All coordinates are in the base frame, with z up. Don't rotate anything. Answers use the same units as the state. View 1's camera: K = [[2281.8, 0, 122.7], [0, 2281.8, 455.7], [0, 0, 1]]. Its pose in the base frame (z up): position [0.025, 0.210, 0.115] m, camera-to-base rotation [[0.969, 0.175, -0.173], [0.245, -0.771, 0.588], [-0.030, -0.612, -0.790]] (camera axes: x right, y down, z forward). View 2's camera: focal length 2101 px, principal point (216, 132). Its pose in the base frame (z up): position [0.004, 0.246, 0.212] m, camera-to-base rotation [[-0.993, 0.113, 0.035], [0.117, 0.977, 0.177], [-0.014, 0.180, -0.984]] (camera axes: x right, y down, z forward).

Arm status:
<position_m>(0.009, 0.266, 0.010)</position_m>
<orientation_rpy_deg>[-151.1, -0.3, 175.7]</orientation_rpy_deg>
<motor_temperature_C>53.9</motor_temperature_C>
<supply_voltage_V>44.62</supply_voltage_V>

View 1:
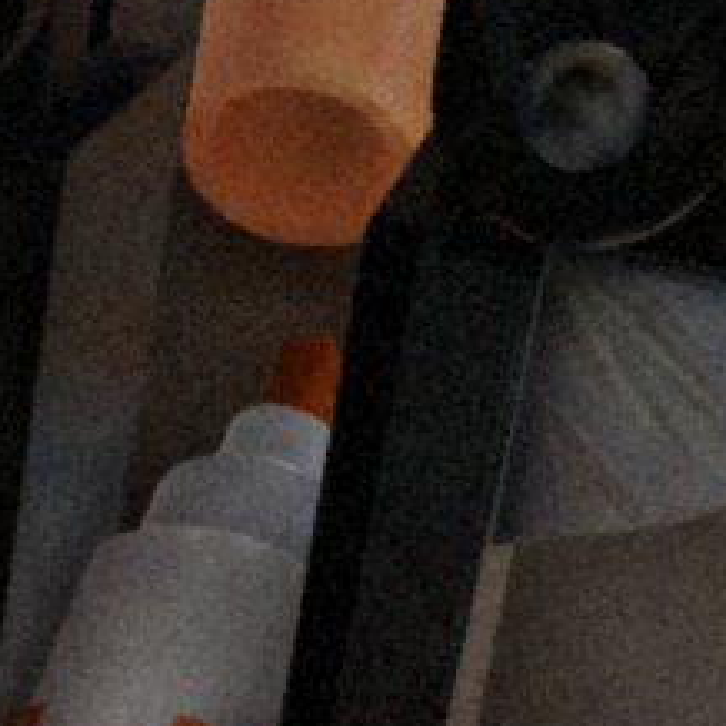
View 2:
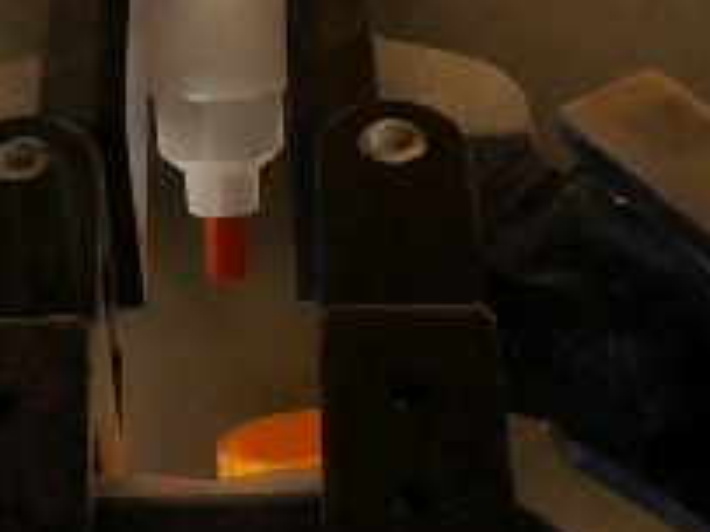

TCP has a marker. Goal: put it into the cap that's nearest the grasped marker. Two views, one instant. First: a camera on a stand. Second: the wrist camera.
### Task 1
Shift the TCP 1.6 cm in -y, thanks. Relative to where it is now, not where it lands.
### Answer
(0.000, -0.016, 0.000)
